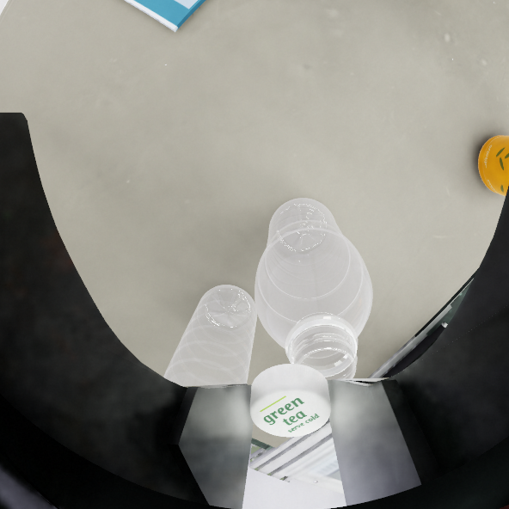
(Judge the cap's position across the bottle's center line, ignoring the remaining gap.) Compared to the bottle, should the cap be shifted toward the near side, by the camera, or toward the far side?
Toward the near side, 5 mm.

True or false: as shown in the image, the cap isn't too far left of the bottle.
False
